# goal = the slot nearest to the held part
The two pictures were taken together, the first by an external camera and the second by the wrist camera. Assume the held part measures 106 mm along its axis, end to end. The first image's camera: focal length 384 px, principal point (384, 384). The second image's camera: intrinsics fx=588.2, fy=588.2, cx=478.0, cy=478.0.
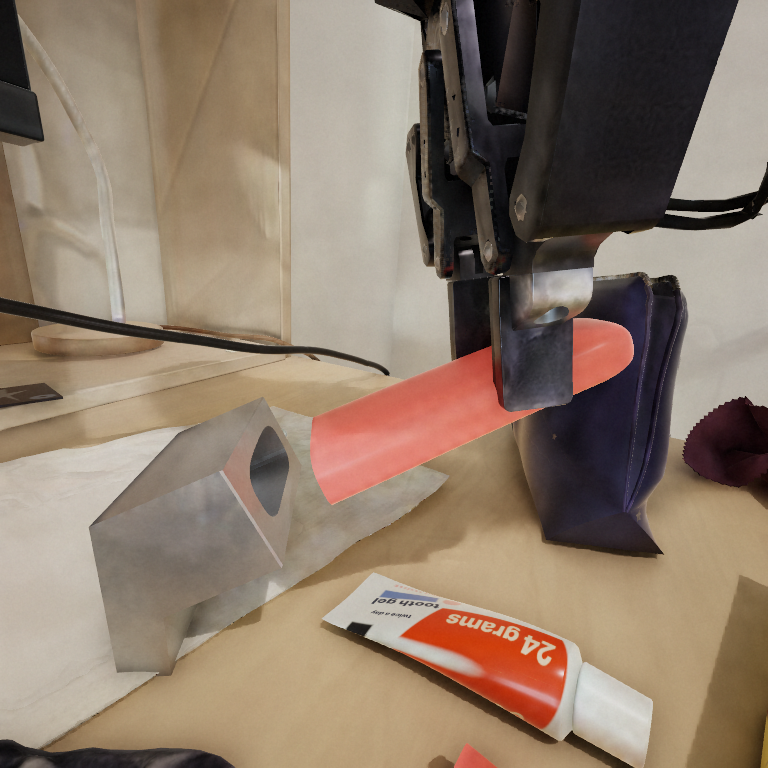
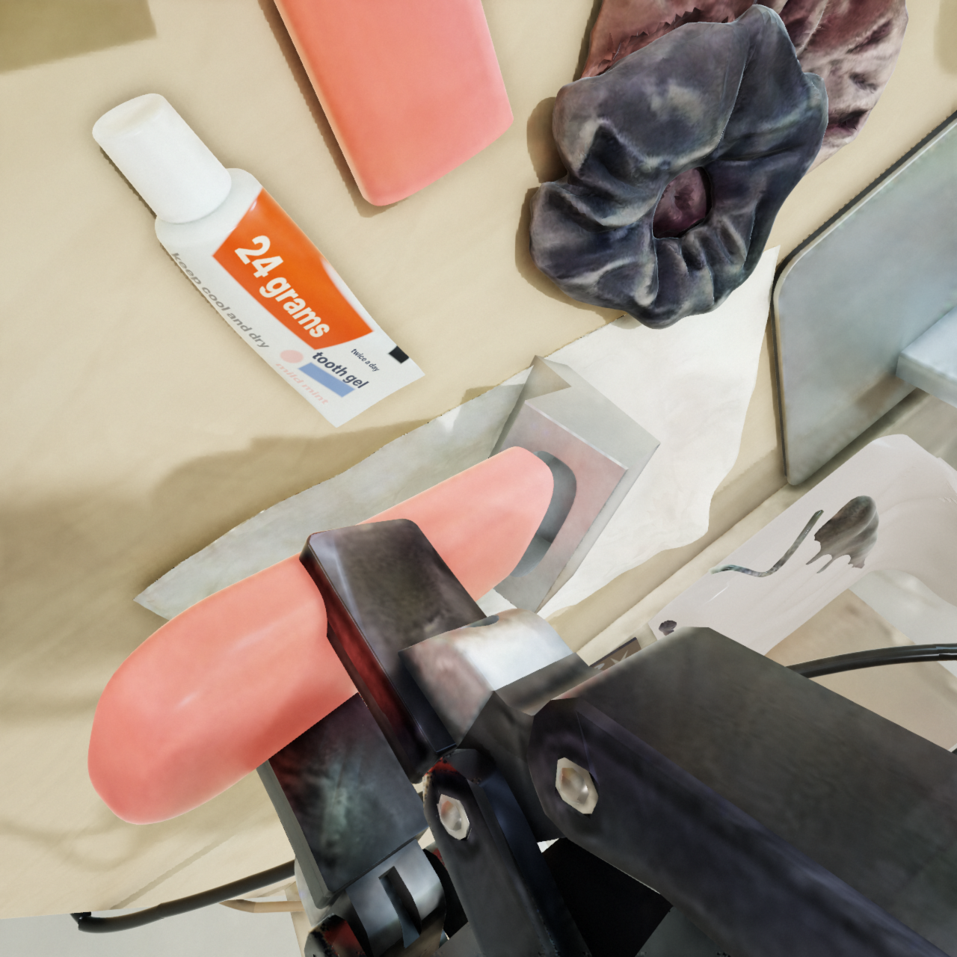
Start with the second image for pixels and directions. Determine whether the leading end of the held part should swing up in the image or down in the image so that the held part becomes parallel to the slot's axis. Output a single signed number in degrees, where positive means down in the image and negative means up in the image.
0

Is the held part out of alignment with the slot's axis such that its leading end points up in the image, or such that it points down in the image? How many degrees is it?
0°

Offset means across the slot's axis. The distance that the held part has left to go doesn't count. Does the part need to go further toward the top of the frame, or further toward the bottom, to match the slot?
Further toward the bottom
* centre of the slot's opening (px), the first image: (271, 465)
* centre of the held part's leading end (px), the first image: (321, 455)
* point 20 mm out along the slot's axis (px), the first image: (322, 443)
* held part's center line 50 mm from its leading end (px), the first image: (455, 397)
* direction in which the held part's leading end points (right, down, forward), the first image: [-0.92, 0.40, 0.01]
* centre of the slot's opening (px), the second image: (528, 517)
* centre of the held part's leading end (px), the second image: (505, 517)
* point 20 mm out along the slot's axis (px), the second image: (498, 538)
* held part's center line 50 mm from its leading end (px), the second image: (393, 590)
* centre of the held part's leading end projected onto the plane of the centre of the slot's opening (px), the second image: (533, 499)
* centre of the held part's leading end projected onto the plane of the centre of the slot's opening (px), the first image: (270, 477)

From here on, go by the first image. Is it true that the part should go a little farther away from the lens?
Yes

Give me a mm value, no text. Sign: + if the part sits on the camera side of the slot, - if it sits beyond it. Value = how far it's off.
4.9
